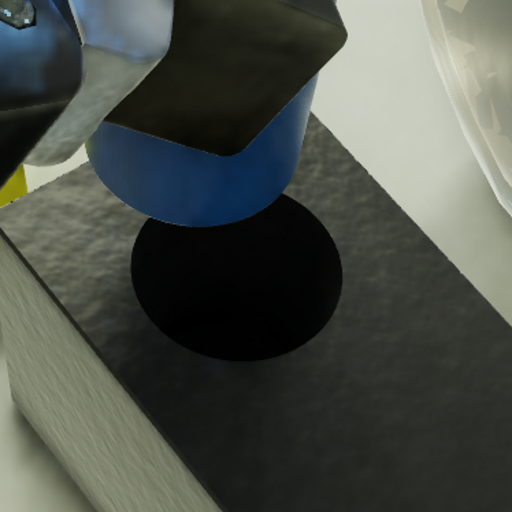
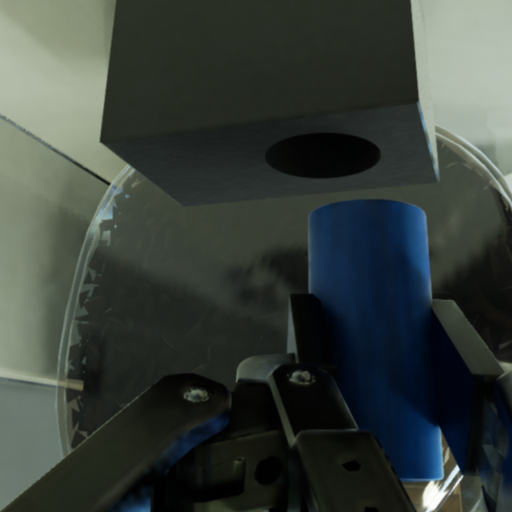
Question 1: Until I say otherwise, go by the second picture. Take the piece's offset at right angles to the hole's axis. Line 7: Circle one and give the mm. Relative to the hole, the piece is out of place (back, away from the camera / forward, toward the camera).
Forward, toward the camera, 3 mm
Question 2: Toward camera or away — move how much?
3 mm away from the camera.
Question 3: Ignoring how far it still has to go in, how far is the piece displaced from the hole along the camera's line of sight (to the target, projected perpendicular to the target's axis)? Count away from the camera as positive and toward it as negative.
-3 mm
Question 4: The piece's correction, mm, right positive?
-11 mm
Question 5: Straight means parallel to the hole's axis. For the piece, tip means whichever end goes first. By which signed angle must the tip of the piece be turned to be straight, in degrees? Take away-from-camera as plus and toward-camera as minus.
+2°
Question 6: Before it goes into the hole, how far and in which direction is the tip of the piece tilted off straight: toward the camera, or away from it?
2° toward the camera
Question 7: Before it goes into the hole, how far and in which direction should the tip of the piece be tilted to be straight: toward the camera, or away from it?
2° away from the camera
